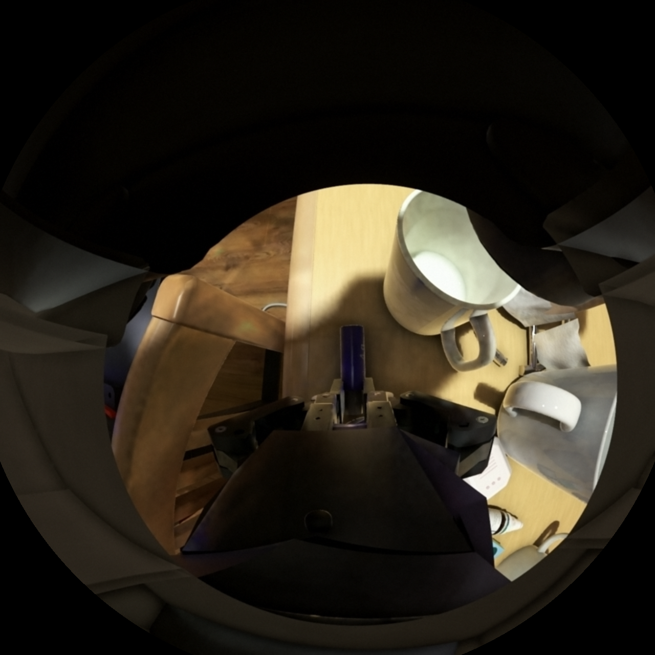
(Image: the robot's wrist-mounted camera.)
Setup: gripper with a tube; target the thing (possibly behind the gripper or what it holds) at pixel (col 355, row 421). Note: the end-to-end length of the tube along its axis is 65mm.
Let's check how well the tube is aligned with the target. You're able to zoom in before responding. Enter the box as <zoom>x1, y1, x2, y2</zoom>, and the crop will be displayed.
<zoom>280, 350, 380, 450</zoom>
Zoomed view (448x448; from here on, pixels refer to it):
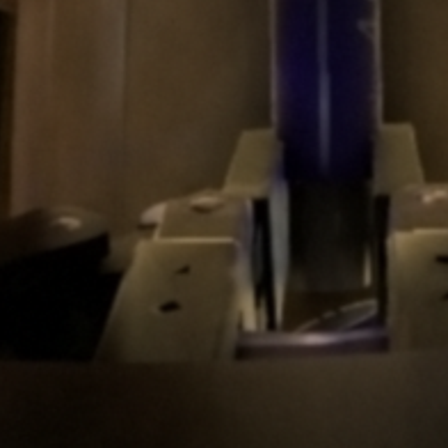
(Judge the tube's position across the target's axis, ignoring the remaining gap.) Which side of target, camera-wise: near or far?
Near.
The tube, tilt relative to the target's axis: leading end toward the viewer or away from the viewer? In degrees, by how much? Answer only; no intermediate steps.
1° away
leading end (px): (329, 285)
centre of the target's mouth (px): (336, 321)
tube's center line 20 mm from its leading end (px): (328, 166)
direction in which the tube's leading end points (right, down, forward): [0.01, 0.98, -0.19]
